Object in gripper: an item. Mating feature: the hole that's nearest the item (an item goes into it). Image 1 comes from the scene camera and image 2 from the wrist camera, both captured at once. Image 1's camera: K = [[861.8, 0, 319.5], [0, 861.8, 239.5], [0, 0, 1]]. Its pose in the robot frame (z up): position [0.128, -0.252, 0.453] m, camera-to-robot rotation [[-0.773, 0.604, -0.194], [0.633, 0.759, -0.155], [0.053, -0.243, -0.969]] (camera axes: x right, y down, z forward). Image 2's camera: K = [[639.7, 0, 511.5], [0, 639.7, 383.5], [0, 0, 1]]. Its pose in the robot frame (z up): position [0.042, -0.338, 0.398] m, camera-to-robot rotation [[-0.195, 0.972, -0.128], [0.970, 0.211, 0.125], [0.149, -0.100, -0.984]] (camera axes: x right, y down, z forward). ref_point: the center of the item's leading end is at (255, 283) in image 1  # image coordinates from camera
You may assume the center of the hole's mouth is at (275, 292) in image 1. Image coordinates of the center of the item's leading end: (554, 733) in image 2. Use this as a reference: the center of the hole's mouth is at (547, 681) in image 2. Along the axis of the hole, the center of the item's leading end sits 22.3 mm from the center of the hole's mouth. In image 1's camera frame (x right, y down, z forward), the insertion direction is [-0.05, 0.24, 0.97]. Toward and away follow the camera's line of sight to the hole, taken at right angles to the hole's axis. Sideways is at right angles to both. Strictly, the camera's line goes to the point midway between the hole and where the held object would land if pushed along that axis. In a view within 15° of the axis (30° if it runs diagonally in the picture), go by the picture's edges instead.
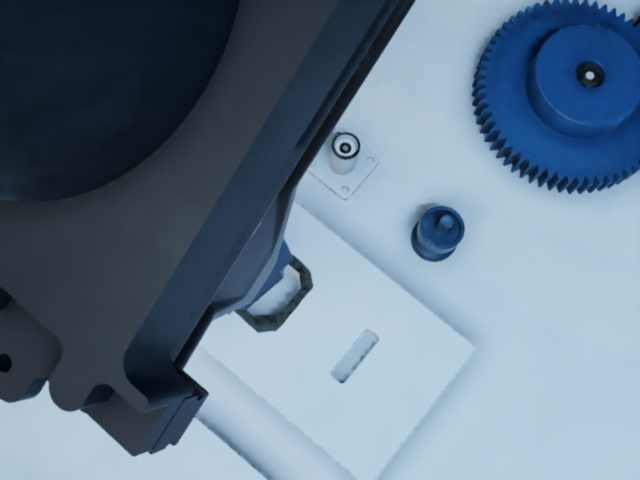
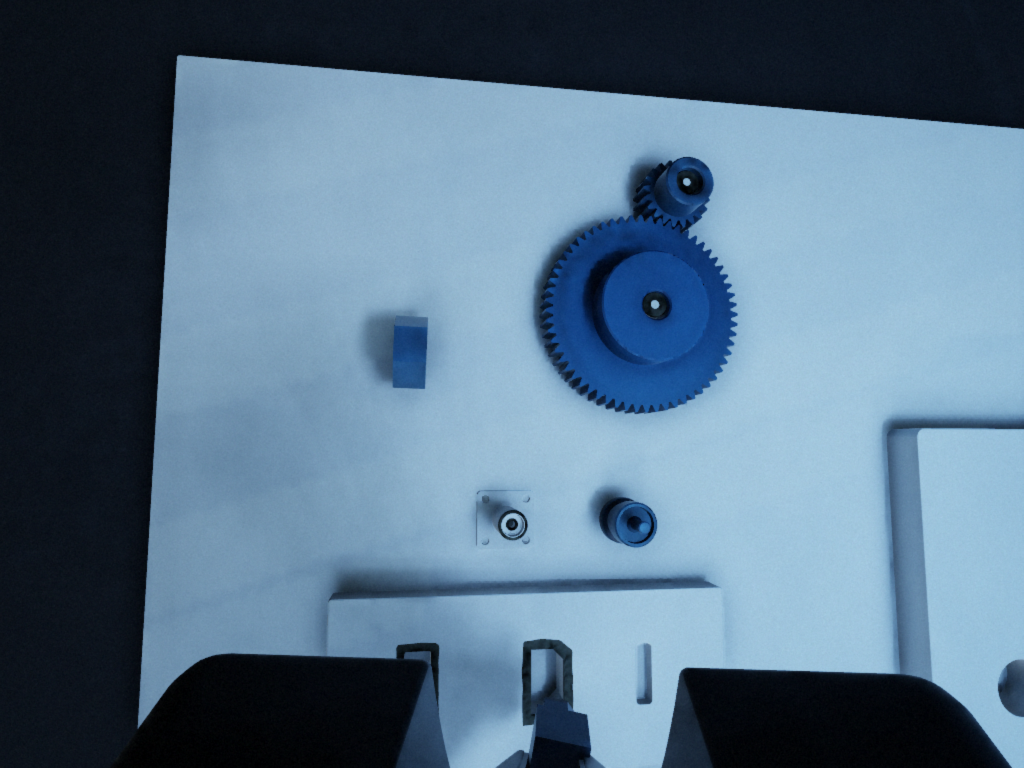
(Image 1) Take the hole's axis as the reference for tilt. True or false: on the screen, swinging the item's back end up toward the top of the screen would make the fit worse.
True
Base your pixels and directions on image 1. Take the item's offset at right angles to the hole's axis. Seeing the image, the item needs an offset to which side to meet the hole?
The right
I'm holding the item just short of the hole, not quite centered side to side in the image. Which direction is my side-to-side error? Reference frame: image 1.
Leftward.
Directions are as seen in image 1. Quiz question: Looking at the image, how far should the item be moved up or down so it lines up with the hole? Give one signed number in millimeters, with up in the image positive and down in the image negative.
+2 mm
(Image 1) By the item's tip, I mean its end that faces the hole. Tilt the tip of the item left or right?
Left
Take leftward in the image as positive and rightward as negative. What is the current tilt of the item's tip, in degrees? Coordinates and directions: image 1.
-10.5°
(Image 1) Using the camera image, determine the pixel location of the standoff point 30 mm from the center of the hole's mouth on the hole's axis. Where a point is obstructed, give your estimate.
(275, 271)
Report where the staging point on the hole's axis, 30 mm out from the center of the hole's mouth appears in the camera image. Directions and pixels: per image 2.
(573, 726)
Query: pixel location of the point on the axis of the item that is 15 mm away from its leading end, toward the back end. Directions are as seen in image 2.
(554, 764)
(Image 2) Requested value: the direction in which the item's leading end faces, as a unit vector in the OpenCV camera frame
[0.07, 0.07, 1.00]
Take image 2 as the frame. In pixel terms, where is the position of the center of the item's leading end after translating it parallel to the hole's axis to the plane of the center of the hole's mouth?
(537, 699)
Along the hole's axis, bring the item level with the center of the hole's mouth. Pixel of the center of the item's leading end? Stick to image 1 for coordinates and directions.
(256, 298)
